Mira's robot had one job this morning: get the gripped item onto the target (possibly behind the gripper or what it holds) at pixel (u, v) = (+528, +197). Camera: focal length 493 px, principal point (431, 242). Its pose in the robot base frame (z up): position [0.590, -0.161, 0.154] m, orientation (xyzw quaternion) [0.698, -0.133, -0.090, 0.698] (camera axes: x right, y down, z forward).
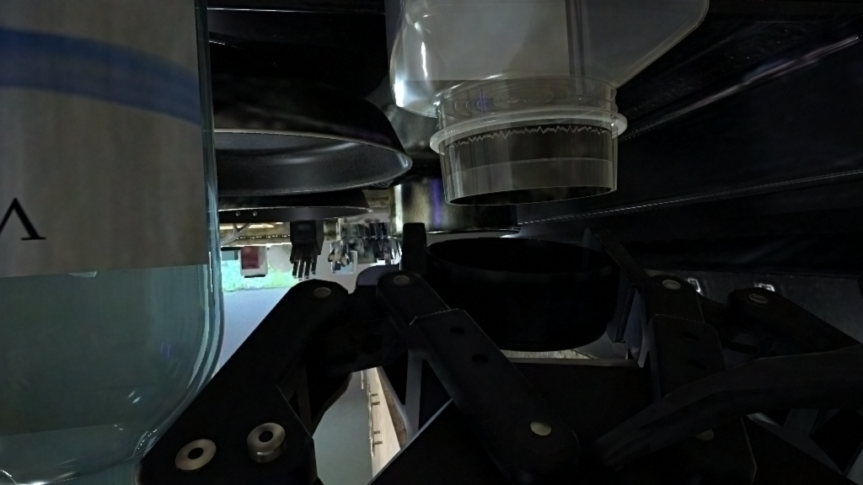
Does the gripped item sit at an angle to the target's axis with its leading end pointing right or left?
Right

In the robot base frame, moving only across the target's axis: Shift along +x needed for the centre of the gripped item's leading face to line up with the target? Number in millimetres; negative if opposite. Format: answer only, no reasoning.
4.9

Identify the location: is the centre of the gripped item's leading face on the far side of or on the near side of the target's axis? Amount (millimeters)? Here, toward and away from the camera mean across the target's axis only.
Can't tell exactly from this view: somewhere between 6.0 mm to the near side and 8.0 mm to the far side. A closer look or another angle would help.

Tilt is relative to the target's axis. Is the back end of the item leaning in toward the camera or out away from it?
away

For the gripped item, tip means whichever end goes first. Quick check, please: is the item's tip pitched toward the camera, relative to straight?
Yes

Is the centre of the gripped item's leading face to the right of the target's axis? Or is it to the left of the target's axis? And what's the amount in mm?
4.7 mm left

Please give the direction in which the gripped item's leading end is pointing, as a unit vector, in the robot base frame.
[0.14, 0.15, -0.98]

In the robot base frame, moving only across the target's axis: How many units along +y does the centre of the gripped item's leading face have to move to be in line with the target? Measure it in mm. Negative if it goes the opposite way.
1.4

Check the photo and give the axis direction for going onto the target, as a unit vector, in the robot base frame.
[0.00, 0.00, -1.00]
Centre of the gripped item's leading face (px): (515, 252)
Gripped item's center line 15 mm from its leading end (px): (512, 300)
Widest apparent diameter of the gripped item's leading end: 189 px
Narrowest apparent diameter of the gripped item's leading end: 36 px
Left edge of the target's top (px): (445, 203)
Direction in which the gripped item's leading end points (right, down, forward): [0.03, -0.98, -0.18]
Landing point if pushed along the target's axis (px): (512, 198)
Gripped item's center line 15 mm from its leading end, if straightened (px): (518, 302)
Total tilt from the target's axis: 12 deg
